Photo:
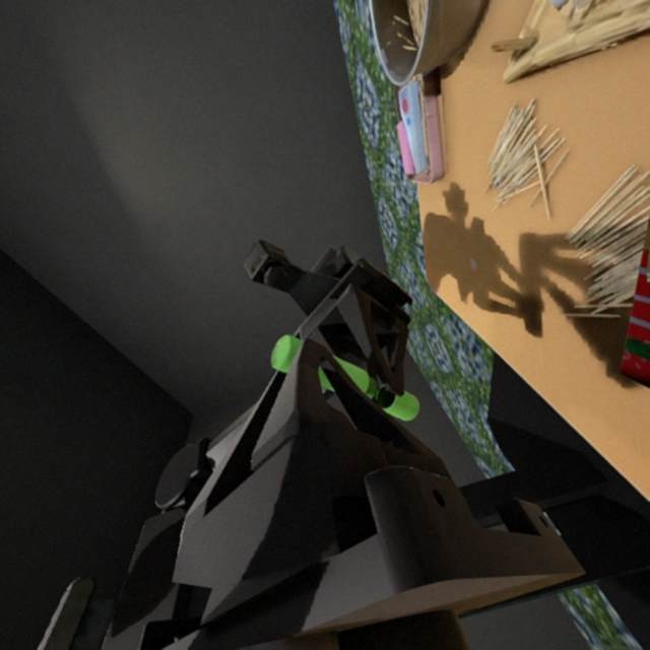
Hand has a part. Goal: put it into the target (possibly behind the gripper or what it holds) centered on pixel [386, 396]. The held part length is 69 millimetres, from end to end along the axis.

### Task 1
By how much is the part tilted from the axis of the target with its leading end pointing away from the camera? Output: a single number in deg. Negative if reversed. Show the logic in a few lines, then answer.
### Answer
Leading end at [368, 388]
50 mm back along its center line: [308, 362]
If it were straight, that would be at [307, 358]
The difference has a component of 2.6 px nearer to the camera
At about 0.83 px/mm, that's 2.6 / 0.83 = 3.1 mm
Its rear end leans asin(3.1 / 50) = 4° that way, so its leading end points further from the camera
=> 4

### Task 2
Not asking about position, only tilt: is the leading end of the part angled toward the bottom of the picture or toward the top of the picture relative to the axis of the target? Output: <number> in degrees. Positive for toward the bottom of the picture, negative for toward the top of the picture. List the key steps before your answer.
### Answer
Leading end at [368, 388]
50 mm back along its center line: [308, 362]
If it were straight, that would be at [307, 358]
The difference has a component of 3.3 px toward the bottom of the picture
At about 1.81 px/mm, that's 3.3 / 1.81 = 1.8 mm
Its rear end leans asin(1.8 / 50) = 2° that way, so its leading end points toward the top of the picture
=> -2
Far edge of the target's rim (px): [378, 392]
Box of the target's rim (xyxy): [377, 385, 395, 408]
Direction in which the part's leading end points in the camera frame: [0.75, 0.41, 0.52]
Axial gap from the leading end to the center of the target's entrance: 17.1 mm
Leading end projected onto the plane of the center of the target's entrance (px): [385, 397]
